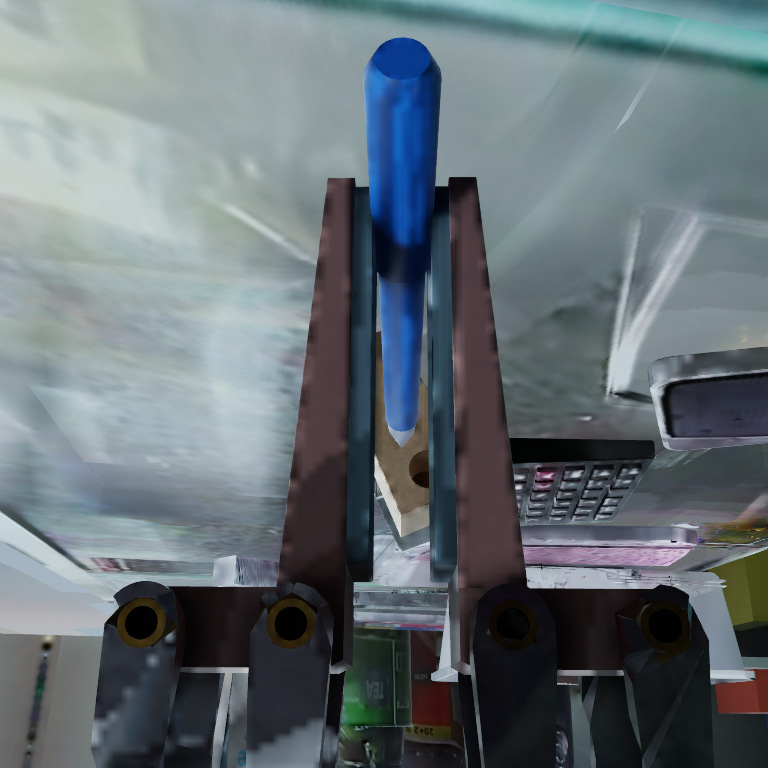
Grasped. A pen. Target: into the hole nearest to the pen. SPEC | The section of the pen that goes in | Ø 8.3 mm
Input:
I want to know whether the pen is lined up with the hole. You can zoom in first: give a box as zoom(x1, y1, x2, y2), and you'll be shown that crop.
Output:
zoom(310, 350, 500, 540)
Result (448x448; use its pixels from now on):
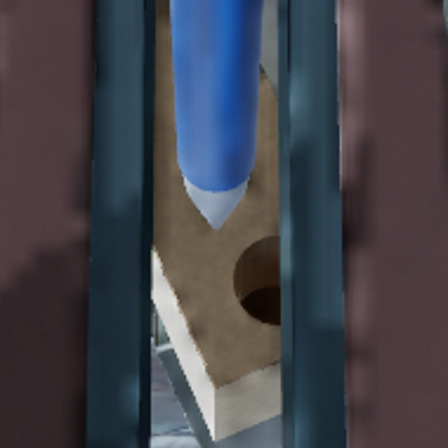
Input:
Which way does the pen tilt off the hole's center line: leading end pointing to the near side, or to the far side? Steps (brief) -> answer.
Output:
If it were straight, the pen would be seen about 18° from end-on
It's seen about 20° from end-on
Its back end leans 20 - 18 = 2° to the far side, so its leading end points to the near side
Answer: near side
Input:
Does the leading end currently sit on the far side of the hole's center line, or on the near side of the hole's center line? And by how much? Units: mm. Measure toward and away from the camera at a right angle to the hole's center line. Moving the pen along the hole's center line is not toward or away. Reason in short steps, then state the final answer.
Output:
Leading end at (216, 225), hole at (279, 280)
Gap along the axis ≈ 38.9 mm
Pushed straight in, it lands at (216, 314)
Its miss has a component of 37.8 px to the near side
Scale that way ≈ 7.08 px/mm
Offset = 37.8 / 7.08 = 5.3 mm
Answer: near side, 5.3 mm
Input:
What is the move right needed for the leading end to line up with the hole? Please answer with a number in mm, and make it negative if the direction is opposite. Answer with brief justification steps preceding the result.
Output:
Leading end at (216, 225), hole at (279, 280)
Gap along the axis ≈ 38.9 mm
Pushed straight in, it lands at (216, 314)
Its miss has a component of 61.3 px left
Scale that way ≈ 7.33 px/mm
Offset = 61.3 / 7.33 = 8.4 mm
Answer: 8.4
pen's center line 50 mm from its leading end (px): (216, 45)
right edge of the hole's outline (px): (327, 282)
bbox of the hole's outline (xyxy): [232, 235, 326, 325]
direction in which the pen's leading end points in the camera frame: [0.02, 0.41, 0.91]
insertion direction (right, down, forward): [0.02, 0.38, 0.93]
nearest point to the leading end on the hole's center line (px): (289, 186)
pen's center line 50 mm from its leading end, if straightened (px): (215, 60)
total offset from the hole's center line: 9.9 mm
